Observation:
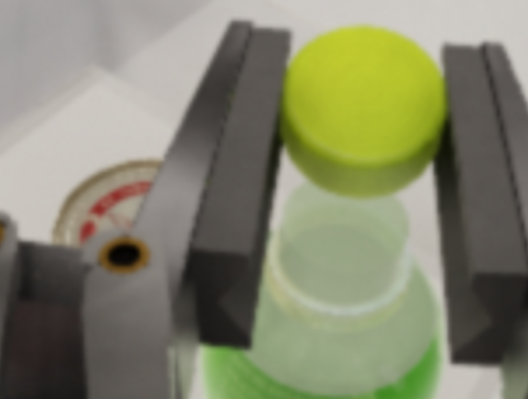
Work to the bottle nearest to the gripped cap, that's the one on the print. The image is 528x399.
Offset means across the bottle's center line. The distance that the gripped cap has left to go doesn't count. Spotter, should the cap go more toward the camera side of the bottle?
Yes

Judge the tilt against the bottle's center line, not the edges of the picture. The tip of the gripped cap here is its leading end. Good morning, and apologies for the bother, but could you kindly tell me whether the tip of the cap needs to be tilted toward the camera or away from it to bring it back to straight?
Toward
